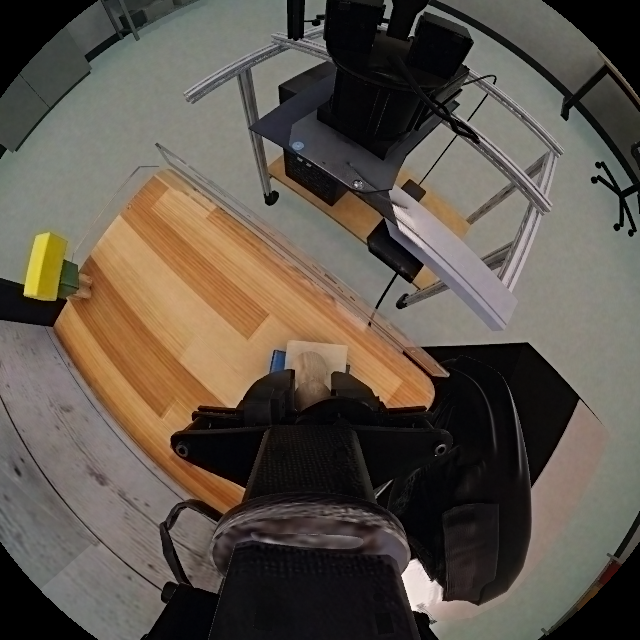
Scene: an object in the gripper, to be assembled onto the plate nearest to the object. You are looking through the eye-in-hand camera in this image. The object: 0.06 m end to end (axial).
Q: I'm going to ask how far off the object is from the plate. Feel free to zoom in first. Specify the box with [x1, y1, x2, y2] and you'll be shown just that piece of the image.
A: [230, 300, 390, 460]
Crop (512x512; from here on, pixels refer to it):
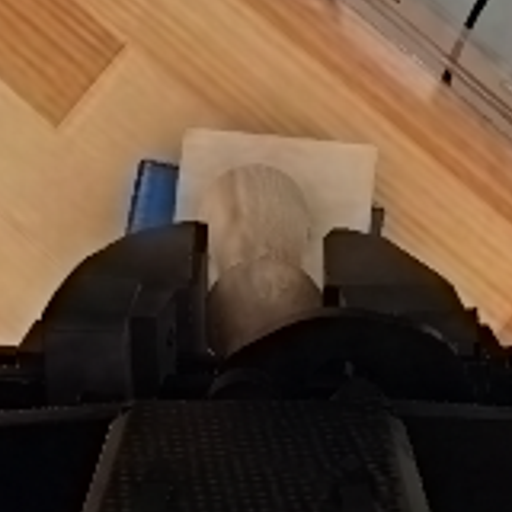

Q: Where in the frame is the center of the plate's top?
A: x=271, y=229

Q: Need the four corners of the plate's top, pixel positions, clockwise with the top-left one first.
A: x=183, y=124, x=378, y=145, x=359, y=329, x=164, y=311

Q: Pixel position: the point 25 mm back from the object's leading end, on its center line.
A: x=258, y=260

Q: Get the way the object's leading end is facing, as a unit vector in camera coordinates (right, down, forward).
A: [-0.07, -0.16, 0.99]

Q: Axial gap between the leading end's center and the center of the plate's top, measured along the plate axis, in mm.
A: Can't tell exactly from nearly end-on: roughly 0 to 17 mm. A side view would help.

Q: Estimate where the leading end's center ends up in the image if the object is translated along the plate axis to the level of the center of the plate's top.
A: x=252, y=212

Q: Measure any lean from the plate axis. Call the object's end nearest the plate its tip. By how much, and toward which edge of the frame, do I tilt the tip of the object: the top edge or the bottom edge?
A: 15° toward the bottom edge

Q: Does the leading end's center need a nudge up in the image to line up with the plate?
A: no

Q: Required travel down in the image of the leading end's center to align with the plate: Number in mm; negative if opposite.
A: 4
